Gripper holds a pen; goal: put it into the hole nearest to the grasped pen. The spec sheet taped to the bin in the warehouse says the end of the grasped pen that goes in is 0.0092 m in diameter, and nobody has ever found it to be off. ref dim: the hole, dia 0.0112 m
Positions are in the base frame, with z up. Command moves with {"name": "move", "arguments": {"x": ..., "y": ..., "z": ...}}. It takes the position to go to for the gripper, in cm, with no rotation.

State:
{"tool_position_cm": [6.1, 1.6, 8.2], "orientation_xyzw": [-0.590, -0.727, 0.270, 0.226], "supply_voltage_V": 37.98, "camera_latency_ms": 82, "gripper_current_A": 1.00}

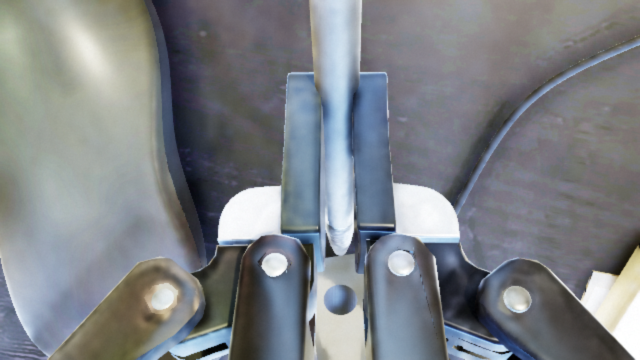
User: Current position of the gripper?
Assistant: [6.1, 1.6, 8.2]

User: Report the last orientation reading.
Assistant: [-0.590, -0.727, 0.270, 0.226]
